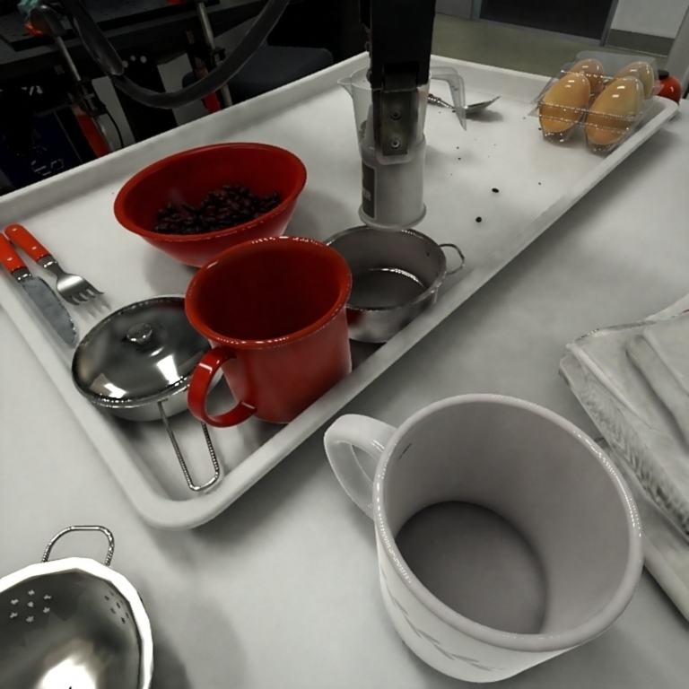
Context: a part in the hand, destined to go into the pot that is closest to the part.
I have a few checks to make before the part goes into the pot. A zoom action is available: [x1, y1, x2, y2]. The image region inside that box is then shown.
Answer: [270, 130, 550, 410]
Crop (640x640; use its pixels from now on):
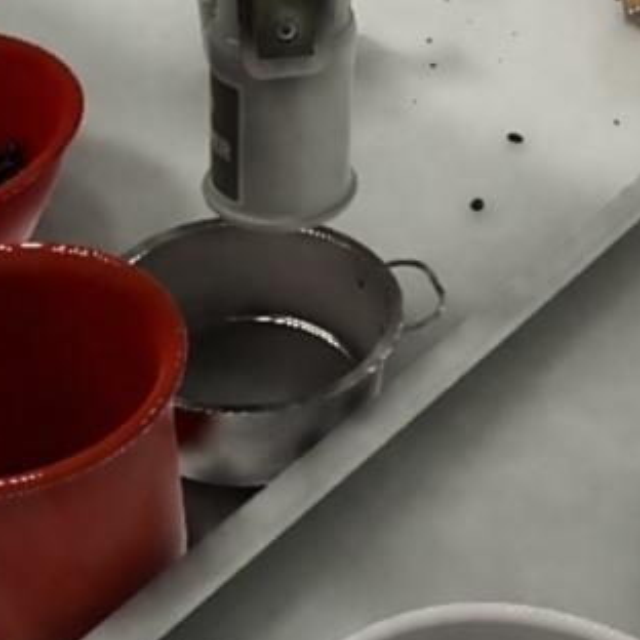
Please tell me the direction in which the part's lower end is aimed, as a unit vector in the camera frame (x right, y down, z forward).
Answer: [0.07, 0.66, 0.75]
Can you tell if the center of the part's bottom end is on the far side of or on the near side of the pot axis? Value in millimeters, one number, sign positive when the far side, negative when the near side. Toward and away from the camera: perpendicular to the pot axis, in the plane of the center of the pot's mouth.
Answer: 18.1
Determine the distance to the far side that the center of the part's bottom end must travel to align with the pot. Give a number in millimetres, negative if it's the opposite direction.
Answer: -18.1
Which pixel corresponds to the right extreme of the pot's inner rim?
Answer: (390, 299)
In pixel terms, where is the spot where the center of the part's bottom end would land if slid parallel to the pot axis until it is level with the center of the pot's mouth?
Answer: (278, 267)
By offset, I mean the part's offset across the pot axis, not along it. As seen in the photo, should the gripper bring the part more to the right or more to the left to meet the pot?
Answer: It should bring it more to the left.
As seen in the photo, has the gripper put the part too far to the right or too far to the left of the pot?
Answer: It has put it too far to the right.
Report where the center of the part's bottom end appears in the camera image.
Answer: (279, 189)
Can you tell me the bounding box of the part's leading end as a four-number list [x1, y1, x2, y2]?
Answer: [202, 149, 357, 233]
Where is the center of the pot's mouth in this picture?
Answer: (241, 303)
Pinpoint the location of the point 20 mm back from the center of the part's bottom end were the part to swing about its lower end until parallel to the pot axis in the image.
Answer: (279, 127)
